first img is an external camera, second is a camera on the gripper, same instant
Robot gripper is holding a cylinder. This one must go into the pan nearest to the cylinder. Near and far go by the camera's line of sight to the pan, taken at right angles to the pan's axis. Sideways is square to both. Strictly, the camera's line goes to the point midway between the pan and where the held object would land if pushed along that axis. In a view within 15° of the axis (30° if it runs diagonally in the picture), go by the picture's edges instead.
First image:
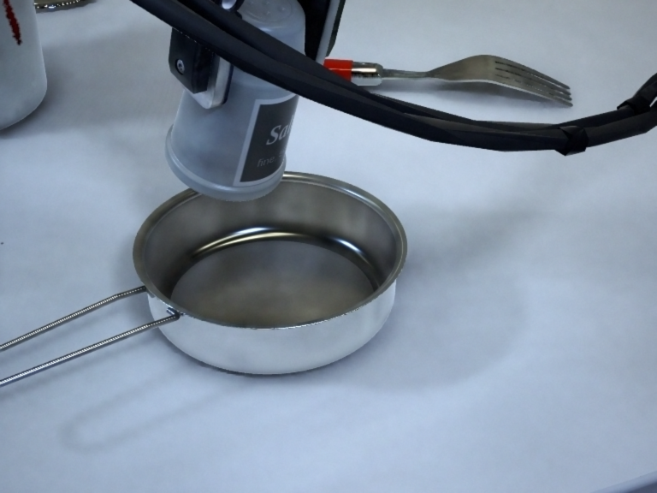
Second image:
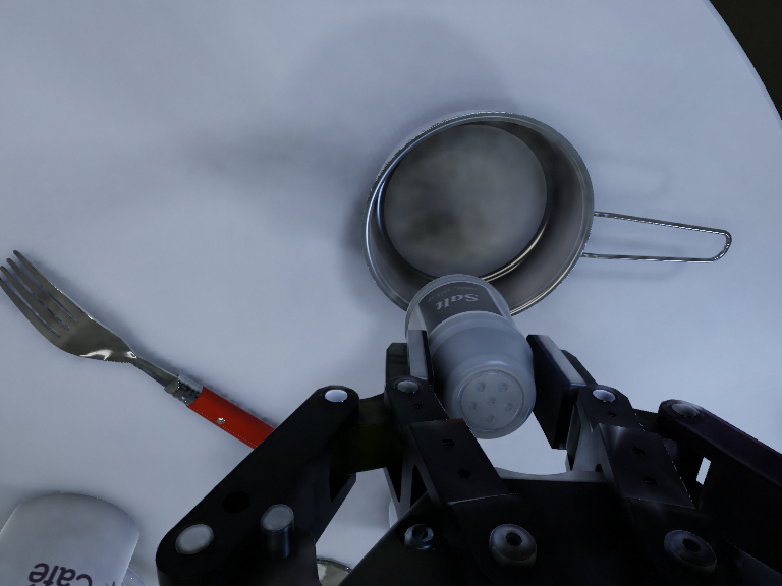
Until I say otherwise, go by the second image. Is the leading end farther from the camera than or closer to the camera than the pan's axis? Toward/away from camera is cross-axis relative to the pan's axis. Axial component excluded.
Farther
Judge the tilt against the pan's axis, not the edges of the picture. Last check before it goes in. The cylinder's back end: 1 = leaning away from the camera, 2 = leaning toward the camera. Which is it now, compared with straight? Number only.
2
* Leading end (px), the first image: [224, 159]
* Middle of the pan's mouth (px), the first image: [270, 241]
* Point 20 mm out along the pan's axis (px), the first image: [268, 194]
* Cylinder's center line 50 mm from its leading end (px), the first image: [252, 54]
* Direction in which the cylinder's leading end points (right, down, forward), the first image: [-0.26, 0.67, 0.70]
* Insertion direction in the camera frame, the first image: [0.00, 0.82, 0.58]
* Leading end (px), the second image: [456, 324]
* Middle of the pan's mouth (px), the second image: [478, 233]
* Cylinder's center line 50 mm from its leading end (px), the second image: [477, 371]
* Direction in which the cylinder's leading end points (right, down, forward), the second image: [-0.01, -0.25, 0.97]
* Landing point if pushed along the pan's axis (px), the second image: [450, 305]
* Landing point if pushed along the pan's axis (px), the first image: [226, 193]
